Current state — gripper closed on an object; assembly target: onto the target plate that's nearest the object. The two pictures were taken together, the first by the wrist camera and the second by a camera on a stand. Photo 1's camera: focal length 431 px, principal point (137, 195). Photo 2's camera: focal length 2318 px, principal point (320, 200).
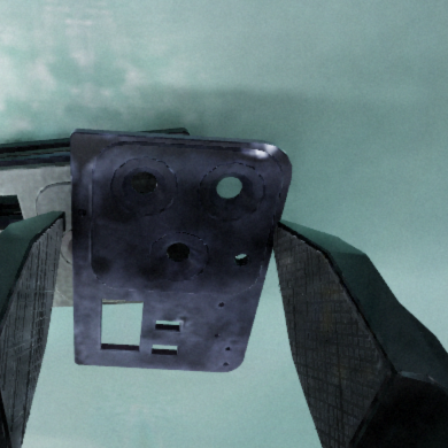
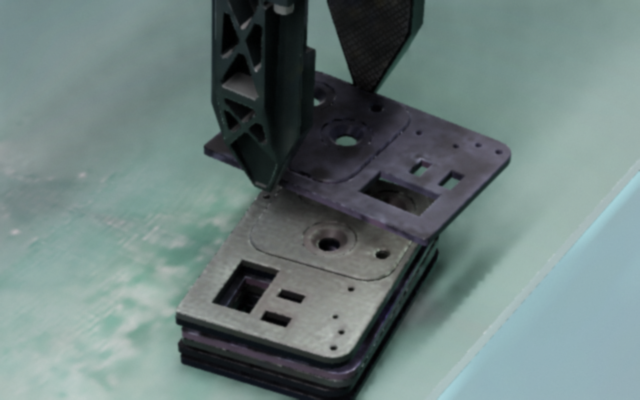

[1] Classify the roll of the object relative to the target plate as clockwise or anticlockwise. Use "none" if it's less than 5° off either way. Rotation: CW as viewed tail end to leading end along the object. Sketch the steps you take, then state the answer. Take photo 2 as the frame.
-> Across its leading end, its midline runs from (252, 110) to (474, 199)
Matched to the target plate, that would run from (241, 121) to (483, 188)
So it's rolled about 10° clockwise
=> Clockwise

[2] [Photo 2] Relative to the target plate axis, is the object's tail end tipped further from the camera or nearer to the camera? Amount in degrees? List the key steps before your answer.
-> If it were straight, the object would be seen about 52° from end-on
It's seen about 53° from end-on
Its tail end leans 53 - 52 = 1° further from the camera, so its leading end points nearer to the camera
=> 1° further

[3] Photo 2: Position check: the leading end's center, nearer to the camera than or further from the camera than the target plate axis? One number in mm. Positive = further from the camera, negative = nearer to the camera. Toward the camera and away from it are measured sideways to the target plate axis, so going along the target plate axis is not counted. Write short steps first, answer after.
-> Photo 2: leading end at (360, 154), target plate at (343, 219)
Photo 1: leading end at (168, 267), target plate at (115, 248)
Let g be the gap along the axis, d the offset away from photo 2's camera, and s the offset to the right in photo 2
s ≈ 4.6 mm
In photo 2 it looks 18.7 mm out along the axis: 0.77 g + 0.64 d = 18.7
In photo 1 it looks 2.9 mm out along the axis: 0.6 g - 0.49 d + 0.64 s = 2.9
Solving: g = 12.0 mm, d = 14.8 mm
=> 14.8

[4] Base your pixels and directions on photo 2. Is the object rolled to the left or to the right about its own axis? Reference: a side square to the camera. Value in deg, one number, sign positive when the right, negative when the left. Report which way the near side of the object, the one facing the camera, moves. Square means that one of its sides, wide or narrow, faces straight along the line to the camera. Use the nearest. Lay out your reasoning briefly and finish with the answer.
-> Across its leading end, its midline runs from (252, 110) to (474, 199)
Square to the camera, that would run from (229, 150) to (492, 158)
So it's rolled about 32° to the left
=> -32

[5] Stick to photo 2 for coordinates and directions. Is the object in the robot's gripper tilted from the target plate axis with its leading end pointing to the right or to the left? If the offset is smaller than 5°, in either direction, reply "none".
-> none

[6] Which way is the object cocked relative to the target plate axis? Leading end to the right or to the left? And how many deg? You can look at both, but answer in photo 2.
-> 1° left

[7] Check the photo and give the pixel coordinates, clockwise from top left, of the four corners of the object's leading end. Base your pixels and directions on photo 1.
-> (71, 127), (297, 142), (238, 367), (75, 358)

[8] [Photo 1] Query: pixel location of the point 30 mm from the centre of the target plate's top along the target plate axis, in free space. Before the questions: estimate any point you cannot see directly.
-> (104, 324)

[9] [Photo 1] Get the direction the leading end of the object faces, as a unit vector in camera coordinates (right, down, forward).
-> [0.02, -0.49, 0.87]

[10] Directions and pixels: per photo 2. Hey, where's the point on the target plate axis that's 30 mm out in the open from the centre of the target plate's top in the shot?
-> (343, 135)

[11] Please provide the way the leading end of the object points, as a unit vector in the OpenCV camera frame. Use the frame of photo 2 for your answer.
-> [-0.01, 0.79, 0.62]

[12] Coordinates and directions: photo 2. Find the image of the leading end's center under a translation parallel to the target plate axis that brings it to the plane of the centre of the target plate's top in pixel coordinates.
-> (360, 187)

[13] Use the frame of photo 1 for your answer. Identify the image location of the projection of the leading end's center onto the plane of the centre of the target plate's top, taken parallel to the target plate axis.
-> (168, 241)
